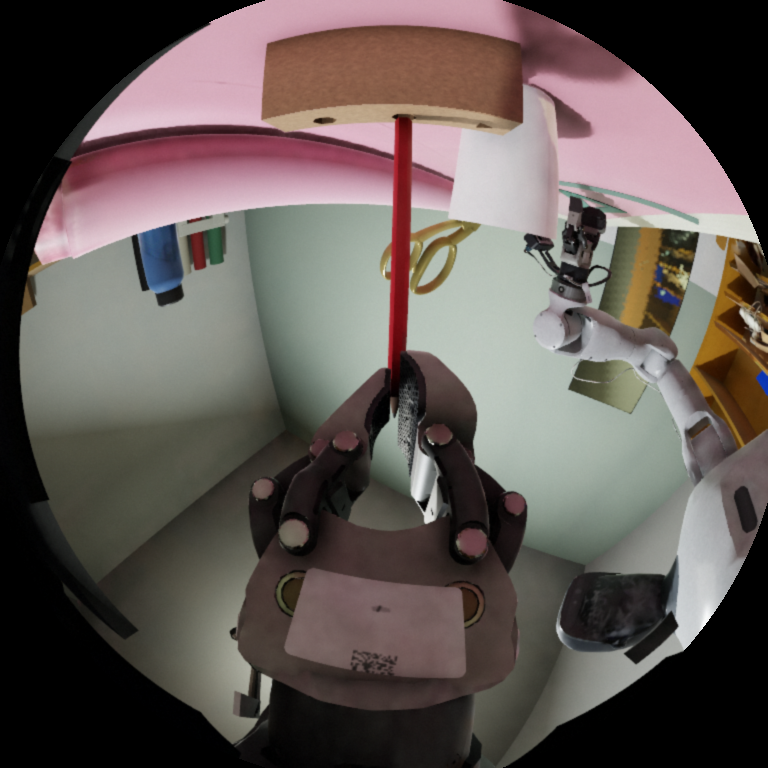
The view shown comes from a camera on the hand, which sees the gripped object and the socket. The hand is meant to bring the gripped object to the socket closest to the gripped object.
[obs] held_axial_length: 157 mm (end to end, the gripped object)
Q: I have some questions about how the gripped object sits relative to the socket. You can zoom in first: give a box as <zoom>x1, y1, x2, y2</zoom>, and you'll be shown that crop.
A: <zoom>360, 100, 460, 200</zoom>
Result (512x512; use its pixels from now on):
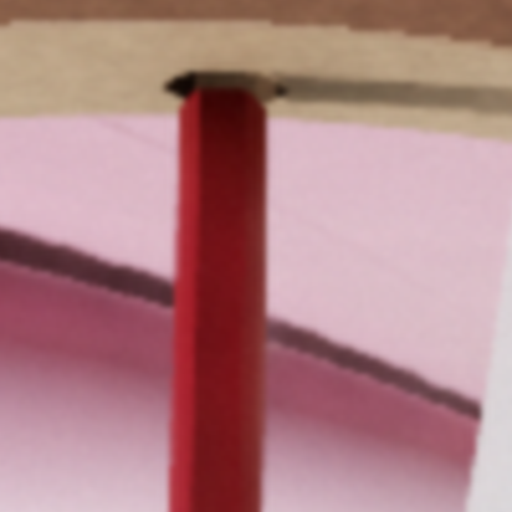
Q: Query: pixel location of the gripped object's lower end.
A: (223, 108)
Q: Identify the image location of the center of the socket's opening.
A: (225, 88)
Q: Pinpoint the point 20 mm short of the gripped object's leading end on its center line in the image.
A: (220, 260)
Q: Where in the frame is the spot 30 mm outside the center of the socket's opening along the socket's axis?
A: (218, 346)
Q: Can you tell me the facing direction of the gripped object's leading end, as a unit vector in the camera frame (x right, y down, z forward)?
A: [0.03, -0.95, -0.31]
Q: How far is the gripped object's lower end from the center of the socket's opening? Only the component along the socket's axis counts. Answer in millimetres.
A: 3 mm
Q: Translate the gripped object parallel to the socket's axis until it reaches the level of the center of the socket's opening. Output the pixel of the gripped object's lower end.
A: (223, 84)
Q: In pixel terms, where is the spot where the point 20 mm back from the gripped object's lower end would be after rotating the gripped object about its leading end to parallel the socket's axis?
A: (218, 280)
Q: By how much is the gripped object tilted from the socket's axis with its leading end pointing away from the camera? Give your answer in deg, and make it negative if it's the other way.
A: 18
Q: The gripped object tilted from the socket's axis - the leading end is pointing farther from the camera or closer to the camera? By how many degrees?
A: 18° farther
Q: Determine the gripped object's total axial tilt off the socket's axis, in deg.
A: 18
